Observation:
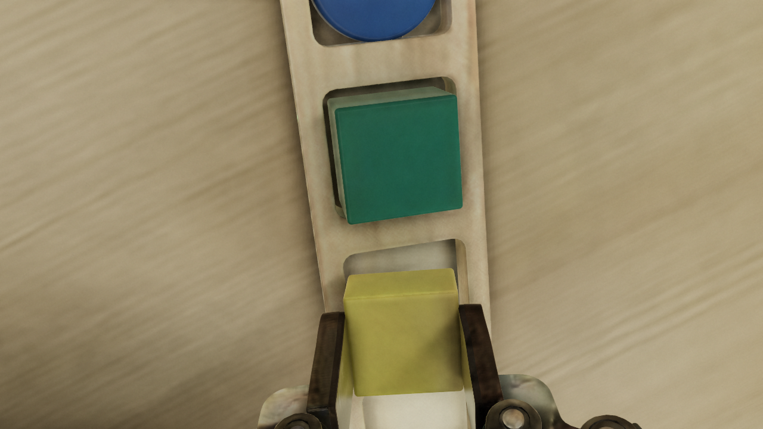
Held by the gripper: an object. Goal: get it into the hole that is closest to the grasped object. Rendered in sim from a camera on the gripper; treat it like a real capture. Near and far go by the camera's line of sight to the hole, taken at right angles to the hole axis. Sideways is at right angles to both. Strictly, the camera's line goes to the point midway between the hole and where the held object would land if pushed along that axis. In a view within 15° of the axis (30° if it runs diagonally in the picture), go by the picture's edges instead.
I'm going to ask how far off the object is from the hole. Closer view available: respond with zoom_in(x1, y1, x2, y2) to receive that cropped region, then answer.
zoom_in(300, 150, 550, 400)
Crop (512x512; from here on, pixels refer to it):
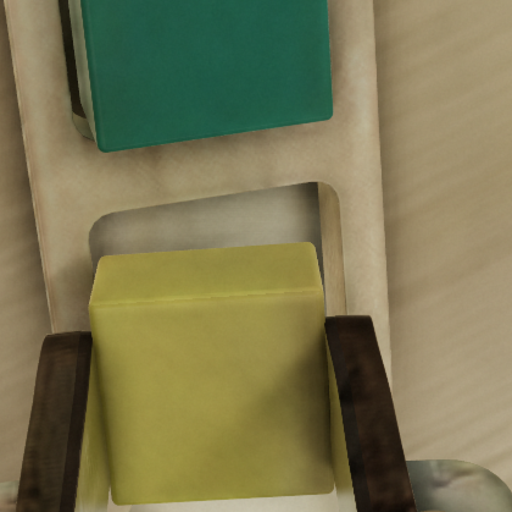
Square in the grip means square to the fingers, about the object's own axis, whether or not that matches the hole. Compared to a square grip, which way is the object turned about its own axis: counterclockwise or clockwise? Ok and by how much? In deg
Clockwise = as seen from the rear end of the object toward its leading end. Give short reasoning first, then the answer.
Across its leading end, its midline runs from (109, 351) to (320, 337)
Square in the fingers, that would run from (109, 351) to (320, 337)
So it's rolled about 0°
So: 0°
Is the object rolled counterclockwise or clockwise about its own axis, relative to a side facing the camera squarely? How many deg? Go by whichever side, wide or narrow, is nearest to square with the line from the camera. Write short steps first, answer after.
Across its leading end, its midline runs from (109, 351) to (320, 337)
Square to the camera, that would run from (109, 343) to (320, 345)
So it's rolled about 5° counterclockwise
So: counterclockwise, 5°
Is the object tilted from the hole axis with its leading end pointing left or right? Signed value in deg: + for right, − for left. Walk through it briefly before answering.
Leading end at (214, 344)
10 mm back along its center line: (214, 377)
If it were straight, that would be at (228, 377)
The difference has a component of 13.6 px left
At about 7.01 px/mm, that's 13.6 / 7.01 = 1.9 mm
Its rear end leans asin(1.9 / 10) = 11° that way, so its leading end points right
So: 11
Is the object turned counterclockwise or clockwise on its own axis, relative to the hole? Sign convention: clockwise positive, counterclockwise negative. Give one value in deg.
1
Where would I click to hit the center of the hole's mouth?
(224, 310)
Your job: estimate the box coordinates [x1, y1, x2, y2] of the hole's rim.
[85, 176, 352, 440]
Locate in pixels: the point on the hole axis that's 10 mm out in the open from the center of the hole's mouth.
(239, 339)
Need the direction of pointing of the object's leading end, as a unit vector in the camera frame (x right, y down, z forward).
[0.04, -0.31, 0.95]
